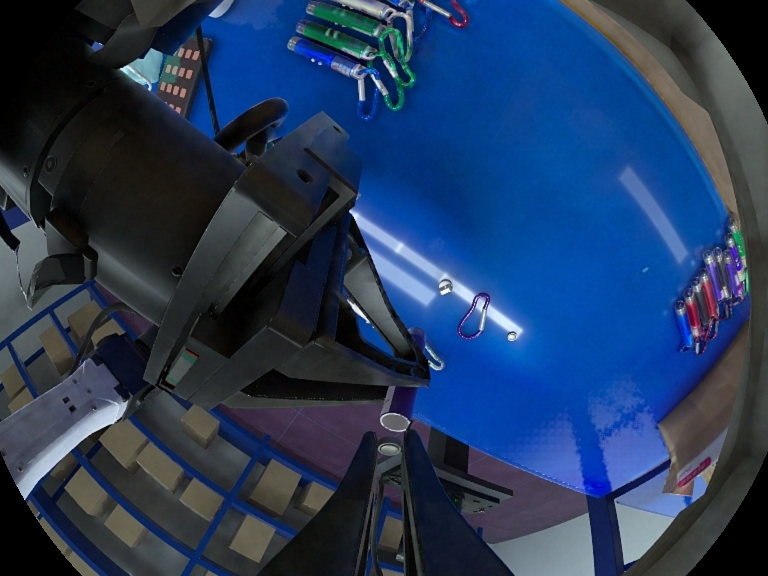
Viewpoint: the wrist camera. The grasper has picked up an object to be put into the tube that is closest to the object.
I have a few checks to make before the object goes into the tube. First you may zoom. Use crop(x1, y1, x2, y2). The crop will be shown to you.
crop(340, 380, 440, 480)
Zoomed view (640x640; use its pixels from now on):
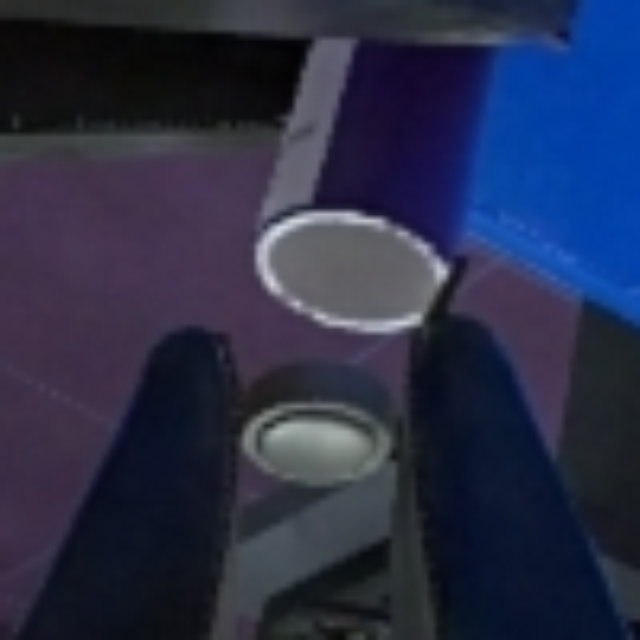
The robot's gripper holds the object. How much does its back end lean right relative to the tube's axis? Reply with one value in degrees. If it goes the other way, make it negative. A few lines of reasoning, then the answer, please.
Leading end at [318, 403]
10 mm back along its center line: [312, 544]
If it were straight, that would be at [277, 547]
The difference has a component of 33.0 px right
At about 18.66 px/mm, that's 33.0 / 18.66 = 1.8 mm
Its back end leans asin(1.8 / 10) = 10° that way, so its leading end points left
Answer: 10
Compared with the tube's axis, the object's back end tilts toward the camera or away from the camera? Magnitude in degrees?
6° toward
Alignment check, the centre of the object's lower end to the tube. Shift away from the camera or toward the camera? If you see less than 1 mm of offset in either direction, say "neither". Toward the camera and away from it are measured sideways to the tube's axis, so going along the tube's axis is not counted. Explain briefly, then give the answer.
Leading end at [318, 403], tube at [352, 272]
Gap along the axis ≈ 11.5 mm
Pushed straight in, it lands at [359, 252]
Its miss has a component of 21.2 px toward the camera
Scale that way ≈ 9.23 px/mm
Offset = 21.2 / 9.23 = 2.3 mm
Answer: away
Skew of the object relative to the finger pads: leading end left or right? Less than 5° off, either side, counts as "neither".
neither
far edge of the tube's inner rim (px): [340, 318]
